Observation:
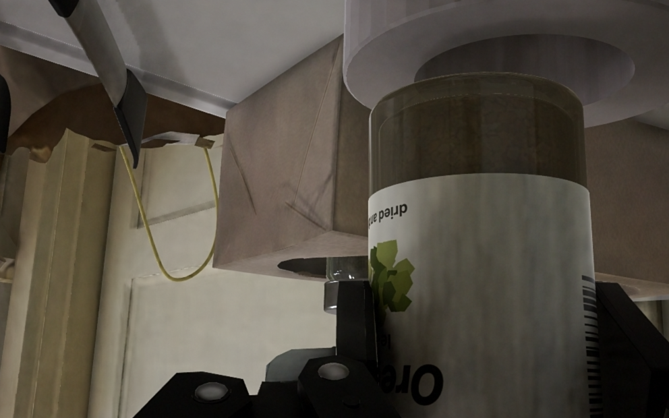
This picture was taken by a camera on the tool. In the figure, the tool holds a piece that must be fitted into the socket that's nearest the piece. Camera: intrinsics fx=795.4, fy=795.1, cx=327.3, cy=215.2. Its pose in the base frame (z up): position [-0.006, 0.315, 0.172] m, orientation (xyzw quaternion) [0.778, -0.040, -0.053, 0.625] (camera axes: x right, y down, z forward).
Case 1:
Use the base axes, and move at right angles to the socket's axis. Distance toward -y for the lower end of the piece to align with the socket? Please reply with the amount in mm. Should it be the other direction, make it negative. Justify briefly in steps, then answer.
Move to the right ≈ 10.4 mm, along [1.00, 0.08, 0.00]
Move away from the viewer ≈ 10.9 mm, along [0.08, -1.00, 0.00]
y: 10.4 × 0.08 + 10.9 × -1.0 = -10.1 mm
Final answer: 10.1

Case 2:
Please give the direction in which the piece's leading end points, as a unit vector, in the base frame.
[-0.02, 0.01, -1.00]

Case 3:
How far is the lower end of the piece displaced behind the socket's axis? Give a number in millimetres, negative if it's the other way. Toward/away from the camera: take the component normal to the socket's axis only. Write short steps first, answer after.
Leading end at [473, 107], socket at [521, 80]
Gap along the axis ≈ 10.1 mm
Pushed straight in, it lands at [472, 63]
Its miss has a component of 18.9 px toward the viewer
Scale that way ≈ 1.73 px/mm
Offset = 18.9 / 1.73 = 10.9 mm
Final answer: -10.9

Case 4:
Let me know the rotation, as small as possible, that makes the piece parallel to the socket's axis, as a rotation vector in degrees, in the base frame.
[0, -1, 0]

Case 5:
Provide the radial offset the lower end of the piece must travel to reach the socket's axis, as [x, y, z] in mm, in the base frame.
[11.3, -10.0, 0.0]

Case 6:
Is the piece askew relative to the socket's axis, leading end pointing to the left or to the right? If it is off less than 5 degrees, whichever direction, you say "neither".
neither

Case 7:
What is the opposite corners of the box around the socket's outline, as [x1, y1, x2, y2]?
[414, 33, 634, 116]

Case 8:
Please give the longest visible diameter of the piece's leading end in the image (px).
210

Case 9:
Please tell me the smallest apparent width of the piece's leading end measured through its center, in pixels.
69

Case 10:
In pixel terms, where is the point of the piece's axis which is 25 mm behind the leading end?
[476, 221]

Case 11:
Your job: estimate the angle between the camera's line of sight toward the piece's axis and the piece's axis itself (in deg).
71

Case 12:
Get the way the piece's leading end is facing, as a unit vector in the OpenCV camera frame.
[0.01, -0.98, 0.21]

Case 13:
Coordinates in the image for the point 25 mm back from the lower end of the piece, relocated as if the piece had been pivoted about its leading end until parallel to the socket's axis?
[473, 221]
